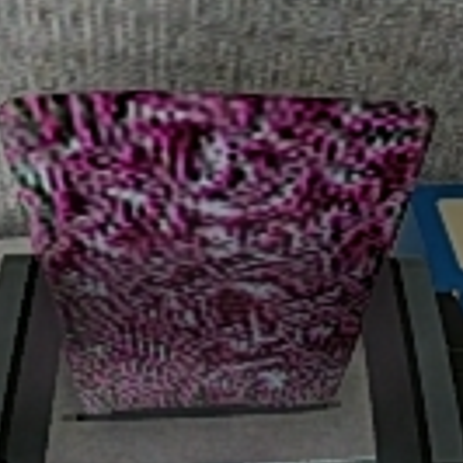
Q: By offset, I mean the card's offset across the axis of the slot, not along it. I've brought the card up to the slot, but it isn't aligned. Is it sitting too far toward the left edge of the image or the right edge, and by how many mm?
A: The right edge, 2 mm
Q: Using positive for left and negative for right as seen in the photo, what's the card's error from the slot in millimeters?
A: -2 mm
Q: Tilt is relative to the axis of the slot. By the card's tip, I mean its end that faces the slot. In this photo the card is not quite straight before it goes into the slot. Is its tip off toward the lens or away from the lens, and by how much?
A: Away from the lens, 4°
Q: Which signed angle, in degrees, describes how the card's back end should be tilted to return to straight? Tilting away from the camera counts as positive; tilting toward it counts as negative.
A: +4°
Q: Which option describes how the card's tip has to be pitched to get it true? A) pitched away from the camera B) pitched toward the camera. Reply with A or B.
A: B
